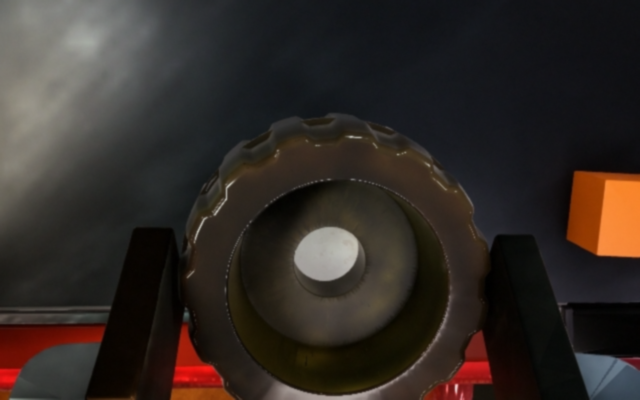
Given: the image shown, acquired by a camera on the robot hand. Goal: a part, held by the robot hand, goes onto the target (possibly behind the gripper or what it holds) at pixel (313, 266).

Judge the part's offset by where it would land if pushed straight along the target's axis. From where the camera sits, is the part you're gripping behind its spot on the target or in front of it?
In front

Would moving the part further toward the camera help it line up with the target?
No
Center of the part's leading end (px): (324, 247)
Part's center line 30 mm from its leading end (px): (338, 287)
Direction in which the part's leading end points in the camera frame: [-0.07, -0.17, 0.98]
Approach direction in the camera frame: [-0.07, -0.17, 0.98]
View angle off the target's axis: 16°
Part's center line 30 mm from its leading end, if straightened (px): (337, 287)
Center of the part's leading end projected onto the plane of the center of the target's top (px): (322, 239)
